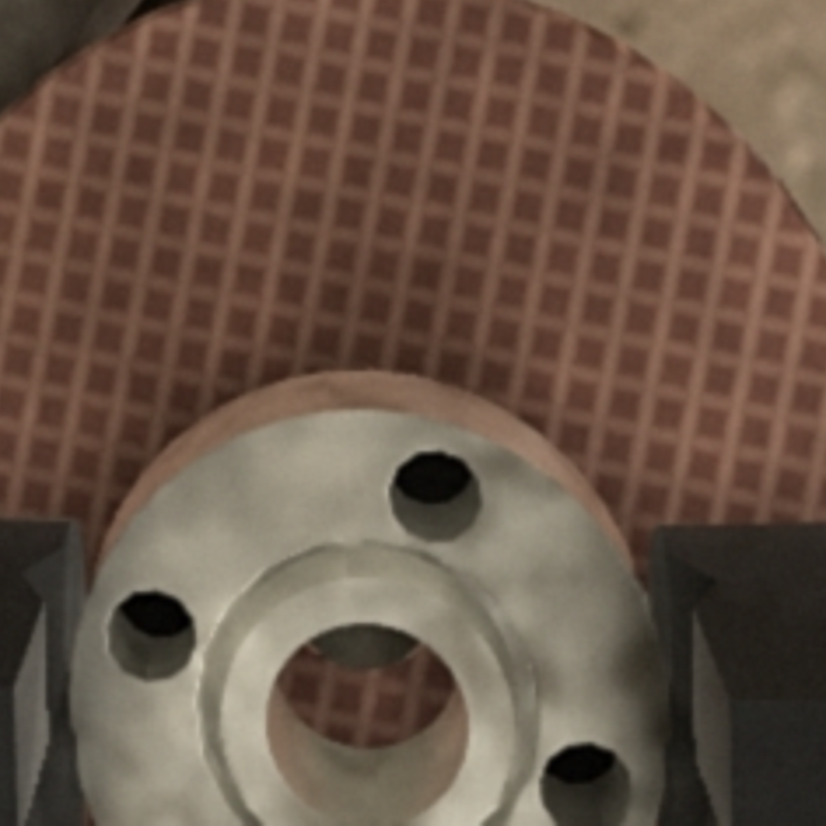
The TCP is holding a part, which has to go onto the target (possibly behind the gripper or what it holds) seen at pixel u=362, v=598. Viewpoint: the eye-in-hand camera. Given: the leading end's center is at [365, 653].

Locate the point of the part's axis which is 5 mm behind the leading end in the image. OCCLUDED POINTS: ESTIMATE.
[366, 712]

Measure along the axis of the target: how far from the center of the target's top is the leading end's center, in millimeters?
1.4 mm

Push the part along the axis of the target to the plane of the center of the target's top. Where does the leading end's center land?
[365, 638]

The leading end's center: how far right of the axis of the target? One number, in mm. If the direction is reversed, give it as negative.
0.1

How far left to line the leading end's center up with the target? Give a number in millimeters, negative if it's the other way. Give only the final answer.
0.1

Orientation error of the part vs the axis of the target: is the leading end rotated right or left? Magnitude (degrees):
0°

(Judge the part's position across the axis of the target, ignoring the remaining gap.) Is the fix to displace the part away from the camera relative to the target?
No

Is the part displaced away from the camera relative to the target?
Yes

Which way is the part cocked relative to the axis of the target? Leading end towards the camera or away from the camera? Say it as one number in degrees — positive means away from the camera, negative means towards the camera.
0
